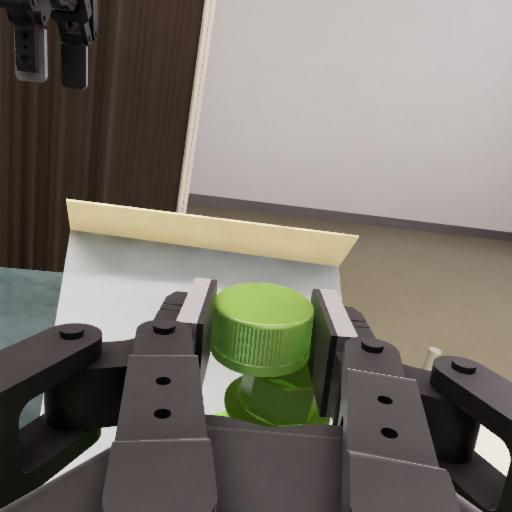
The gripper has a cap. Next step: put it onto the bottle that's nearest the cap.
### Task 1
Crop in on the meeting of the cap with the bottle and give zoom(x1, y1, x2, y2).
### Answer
zoom(110, 210, 360, 460)
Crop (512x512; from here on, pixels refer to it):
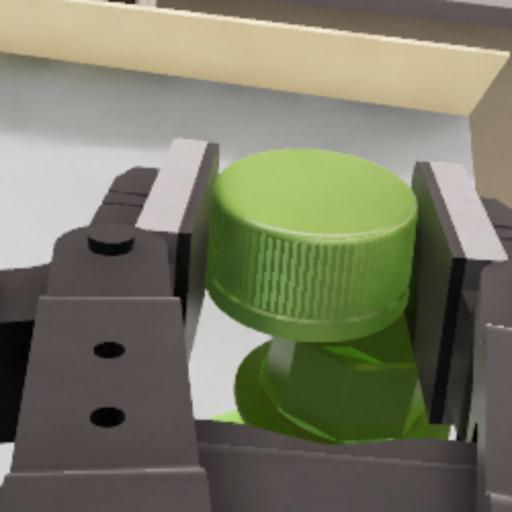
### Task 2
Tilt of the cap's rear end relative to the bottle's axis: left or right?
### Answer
left
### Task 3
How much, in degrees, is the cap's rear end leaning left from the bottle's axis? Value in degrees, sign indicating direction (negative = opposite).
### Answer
6
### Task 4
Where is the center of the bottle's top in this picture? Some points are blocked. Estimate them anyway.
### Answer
(362, 320)
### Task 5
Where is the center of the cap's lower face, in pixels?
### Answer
(306, 283)
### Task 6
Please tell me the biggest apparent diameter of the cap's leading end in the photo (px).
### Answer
204 px
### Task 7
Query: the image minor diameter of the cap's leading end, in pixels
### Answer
107 px
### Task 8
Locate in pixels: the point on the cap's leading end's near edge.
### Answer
(290, 340)
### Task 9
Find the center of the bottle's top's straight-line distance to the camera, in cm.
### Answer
15.4 cm
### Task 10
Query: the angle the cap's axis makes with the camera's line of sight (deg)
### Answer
59 degrees
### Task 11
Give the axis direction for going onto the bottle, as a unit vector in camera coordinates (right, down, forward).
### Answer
[-0.18, 0.92, 0.35]
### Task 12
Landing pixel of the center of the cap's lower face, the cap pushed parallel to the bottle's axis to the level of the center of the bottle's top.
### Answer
(302, 302)
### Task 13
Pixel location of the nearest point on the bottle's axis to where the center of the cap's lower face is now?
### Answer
(366, 301)
